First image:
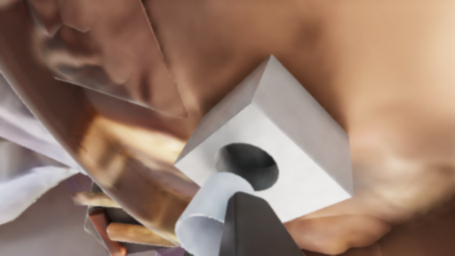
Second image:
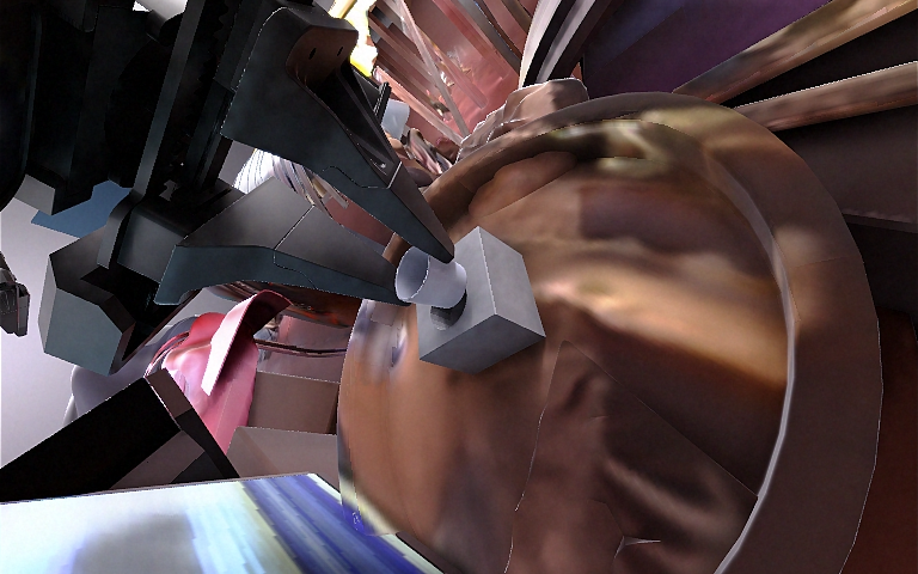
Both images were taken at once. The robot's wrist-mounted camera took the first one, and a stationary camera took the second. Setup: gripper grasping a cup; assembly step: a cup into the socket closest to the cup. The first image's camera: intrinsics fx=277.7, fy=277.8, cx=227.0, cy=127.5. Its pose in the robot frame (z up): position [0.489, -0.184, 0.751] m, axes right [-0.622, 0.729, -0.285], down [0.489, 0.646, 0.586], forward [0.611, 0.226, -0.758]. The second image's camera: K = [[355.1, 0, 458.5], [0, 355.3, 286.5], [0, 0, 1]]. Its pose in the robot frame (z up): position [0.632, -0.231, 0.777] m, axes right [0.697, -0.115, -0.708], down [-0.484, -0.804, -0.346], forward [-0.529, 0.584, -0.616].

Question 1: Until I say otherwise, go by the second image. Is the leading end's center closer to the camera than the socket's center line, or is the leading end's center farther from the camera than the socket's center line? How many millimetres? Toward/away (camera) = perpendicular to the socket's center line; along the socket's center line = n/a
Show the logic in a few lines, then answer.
The second image: leading end at (452, 286), socket at (447, 304)
The first image: leading end at (229, 192), socket at (245, 168)
Let g be the gap along the axis, d the offset away from the second image's camera, and s the offset downward in the second image
s ≈ -7.2 mm
In the second image it looks 1.3 mm out along the axis: 0.79 g + 0.61 d + 0.02 s = 1.3
In the first image it looks -2.5 mm across the axis (right is positive): 0.97 d - 0.25 s = -2.5
Solving: g = 5.3 mm, d = -4.4 mm
=> Closer, 4.4 mm
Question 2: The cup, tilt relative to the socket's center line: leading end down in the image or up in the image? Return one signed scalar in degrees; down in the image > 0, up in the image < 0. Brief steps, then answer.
Leading end at (452, 286)
10 mm back along its center line: (431, 279)
If it were straight, that would be at (432, 277)
The difference has a component of 2.4 px down in the image
At about 2.65 px/mm, that's 2.4 / 2.65 = 0.9 mm
Its rear end leans asin(0.9 / 10) = 5° that way, so its leading end points up in the image
=> -5
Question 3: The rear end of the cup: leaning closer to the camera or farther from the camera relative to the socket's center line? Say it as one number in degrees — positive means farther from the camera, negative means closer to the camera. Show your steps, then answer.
Leading end at (452, 286)
10 mm back along its center line: (431, 279)
If it were straight, that would be at (432, 277)
The difference has a component of 0.1 px farther from the camera
At about 1.47 px/mm, that's 0.1 / 1.47 = 0.1 mm
Its rear end leans asin(0.1 / 10) = 1° that way, so its leading end points closer to the camera
=> 1
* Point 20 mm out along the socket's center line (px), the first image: (228, 219)
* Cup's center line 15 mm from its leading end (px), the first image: (215, 228)
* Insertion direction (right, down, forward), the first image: [0.28, -0.59, 0.76]
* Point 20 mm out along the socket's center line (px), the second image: (409, 287)
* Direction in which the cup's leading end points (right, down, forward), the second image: [0.74, 0.26, 0.61]
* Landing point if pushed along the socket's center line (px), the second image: (461, 290)
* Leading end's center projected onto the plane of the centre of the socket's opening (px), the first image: (233, 181)
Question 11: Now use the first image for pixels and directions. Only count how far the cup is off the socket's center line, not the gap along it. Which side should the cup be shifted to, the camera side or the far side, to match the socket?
The camera side, 8.1 mm.
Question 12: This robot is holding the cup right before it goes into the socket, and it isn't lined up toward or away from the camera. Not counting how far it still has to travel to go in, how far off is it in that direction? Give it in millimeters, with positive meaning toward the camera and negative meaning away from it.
-8.1 mm
